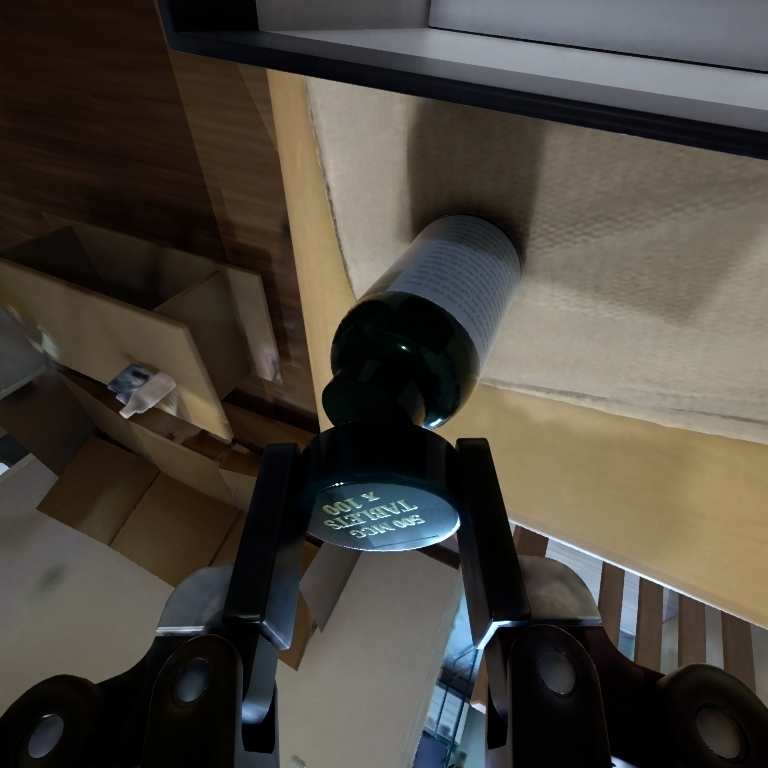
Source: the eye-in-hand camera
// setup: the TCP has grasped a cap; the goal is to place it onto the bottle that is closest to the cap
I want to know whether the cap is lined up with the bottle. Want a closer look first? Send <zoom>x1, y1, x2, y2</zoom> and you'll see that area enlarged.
<zoom>280, 220, 650, 590</zoom>
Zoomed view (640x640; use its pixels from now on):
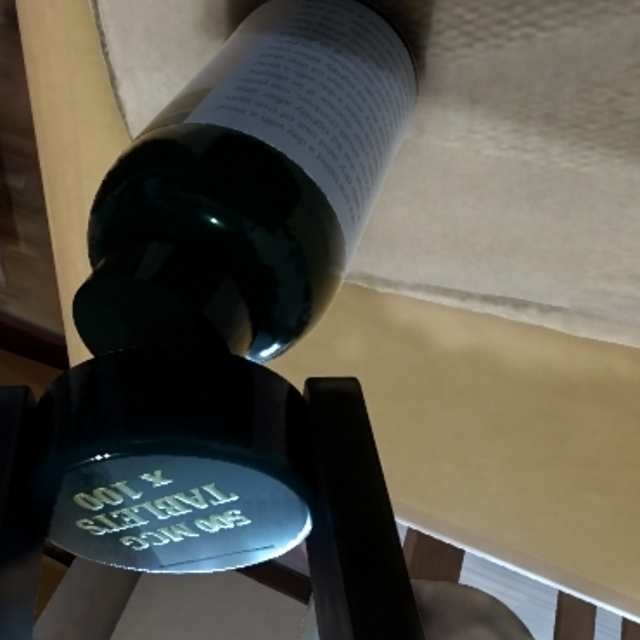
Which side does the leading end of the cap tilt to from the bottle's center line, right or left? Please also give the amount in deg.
left, 23 deg
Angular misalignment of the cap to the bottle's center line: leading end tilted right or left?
left
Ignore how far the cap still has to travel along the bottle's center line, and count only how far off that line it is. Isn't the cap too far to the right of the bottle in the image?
Yes
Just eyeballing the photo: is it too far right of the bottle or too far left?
It's too far right.
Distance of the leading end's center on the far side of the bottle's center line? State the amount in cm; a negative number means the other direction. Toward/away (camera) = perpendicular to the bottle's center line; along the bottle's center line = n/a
-0.6
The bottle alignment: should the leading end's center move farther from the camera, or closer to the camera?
farther
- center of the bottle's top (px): (150, 345)
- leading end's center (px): (173, 427)
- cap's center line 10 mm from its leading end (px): (171, 492)
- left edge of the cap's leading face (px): (39, 398)
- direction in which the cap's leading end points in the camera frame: [0.02, -0.72, 0.69]
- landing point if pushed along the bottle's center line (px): (211, 358)
